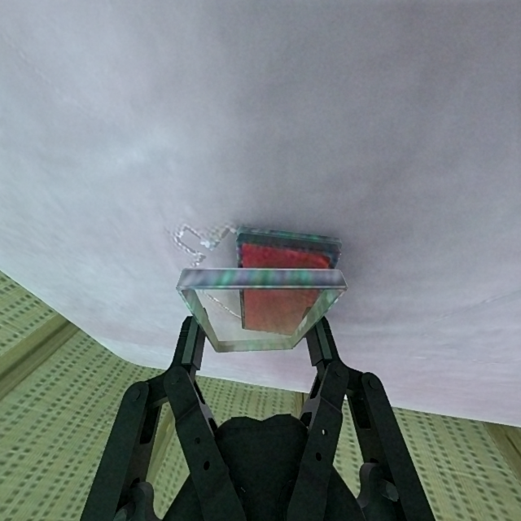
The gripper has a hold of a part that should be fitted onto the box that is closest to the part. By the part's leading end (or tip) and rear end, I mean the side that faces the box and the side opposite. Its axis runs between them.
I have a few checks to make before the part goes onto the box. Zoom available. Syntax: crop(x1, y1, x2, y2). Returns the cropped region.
crop(160, 120, 440, 400)
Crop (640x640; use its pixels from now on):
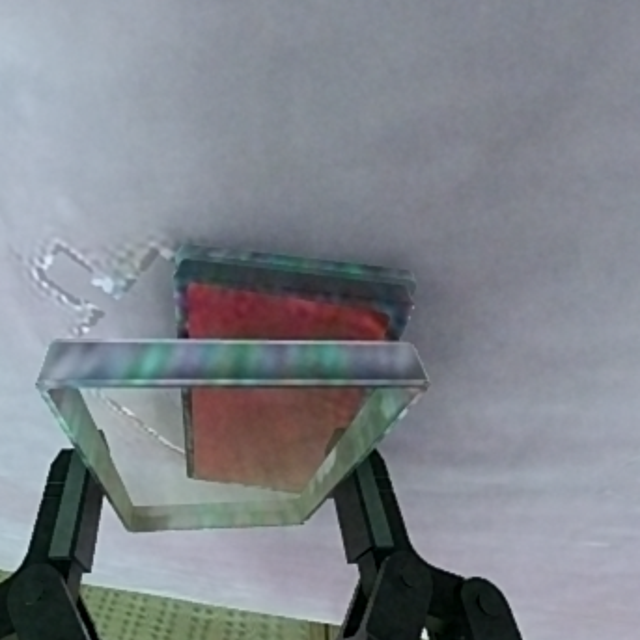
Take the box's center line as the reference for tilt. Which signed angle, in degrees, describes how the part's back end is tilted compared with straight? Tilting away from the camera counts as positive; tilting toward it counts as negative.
+12°
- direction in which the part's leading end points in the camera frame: [-0.04, -0.77, 0.64]
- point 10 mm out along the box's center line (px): (267, 434)
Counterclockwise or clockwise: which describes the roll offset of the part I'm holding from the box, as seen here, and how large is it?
Clockwise, 3°.
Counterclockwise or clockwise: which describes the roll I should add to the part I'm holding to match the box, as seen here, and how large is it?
Counterclockwise, 3°.
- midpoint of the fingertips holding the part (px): (220, 430)
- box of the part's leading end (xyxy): [44, 338, 419, 507]
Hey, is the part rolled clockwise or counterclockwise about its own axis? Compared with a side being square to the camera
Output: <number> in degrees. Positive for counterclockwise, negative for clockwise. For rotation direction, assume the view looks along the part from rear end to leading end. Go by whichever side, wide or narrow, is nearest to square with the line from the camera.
-4
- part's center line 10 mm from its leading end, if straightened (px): (217, 480)
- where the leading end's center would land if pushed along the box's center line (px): (237, 392)
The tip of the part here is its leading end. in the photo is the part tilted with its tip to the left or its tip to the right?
left
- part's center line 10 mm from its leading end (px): (224, 483)
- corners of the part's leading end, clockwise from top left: (44, 338), (419, 340), (301, 503), (129, 507)
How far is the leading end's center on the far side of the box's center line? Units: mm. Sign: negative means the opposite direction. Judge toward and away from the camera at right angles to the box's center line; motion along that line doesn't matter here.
-9.0
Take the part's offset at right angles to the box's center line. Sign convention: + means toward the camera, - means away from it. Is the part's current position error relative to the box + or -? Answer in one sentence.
The error is +.
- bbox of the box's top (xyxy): [170, 271, 417, 506]
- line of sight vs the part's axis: 69°
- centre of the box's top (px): (270, 413)
